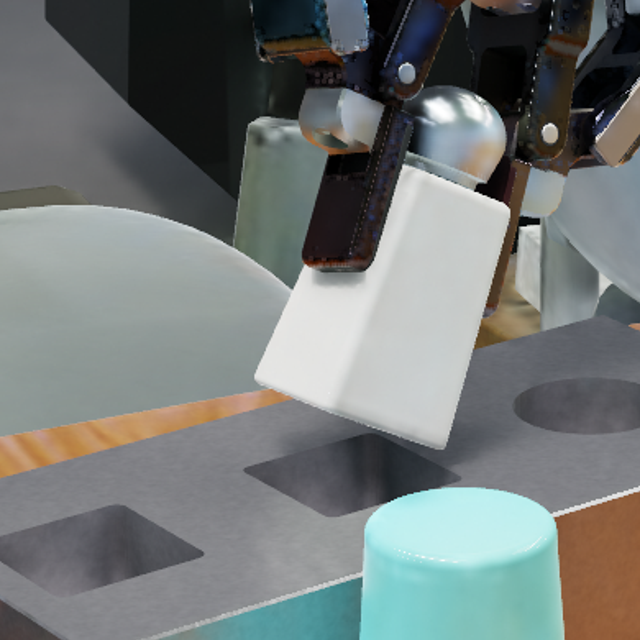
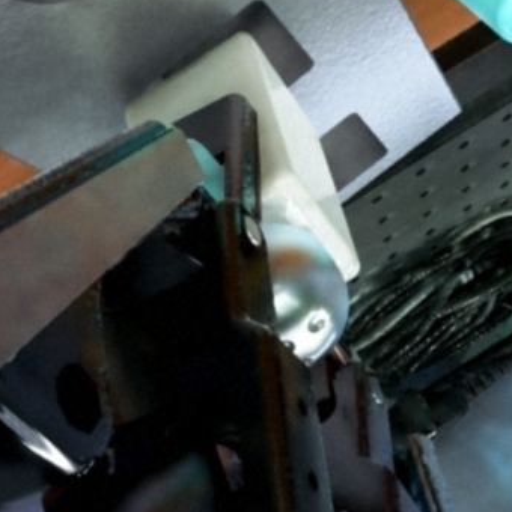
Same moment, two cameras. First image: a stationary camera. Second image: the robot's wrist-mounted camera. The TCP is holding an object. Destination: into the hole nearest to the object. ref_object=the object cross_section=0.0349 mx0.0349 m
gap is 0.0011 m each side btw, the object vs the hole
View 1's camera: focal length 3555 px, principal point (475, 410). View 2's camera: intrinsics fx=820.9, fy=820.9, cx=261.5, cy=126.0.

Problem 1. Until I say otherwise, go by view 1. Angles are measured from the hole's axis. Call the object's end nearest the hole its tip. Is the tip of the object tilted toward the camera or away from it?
toward
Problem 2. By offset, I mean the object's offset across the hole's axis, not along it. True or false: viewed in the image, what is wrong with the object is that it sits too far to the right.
False
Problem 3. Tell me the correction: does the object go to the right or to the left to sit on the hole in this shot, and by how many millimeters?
To the right, 1 millimeter
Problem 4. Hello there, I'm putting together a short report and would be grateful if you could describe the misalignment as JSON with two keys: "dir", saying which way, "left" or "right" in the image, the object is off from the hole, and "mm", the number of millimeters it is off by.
{"dir": "left", "mm": 1}
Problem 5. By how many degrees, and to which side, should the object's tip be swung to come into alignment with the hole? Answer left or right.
22 degrees, right
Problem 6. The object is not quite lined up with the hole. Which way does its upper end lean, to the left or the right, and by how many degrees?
To the right, 22°
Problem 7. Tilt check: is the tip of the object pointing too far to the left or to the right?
left
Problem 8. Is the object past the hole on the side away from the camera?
Yes
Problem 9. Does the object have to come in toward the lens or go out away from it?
in
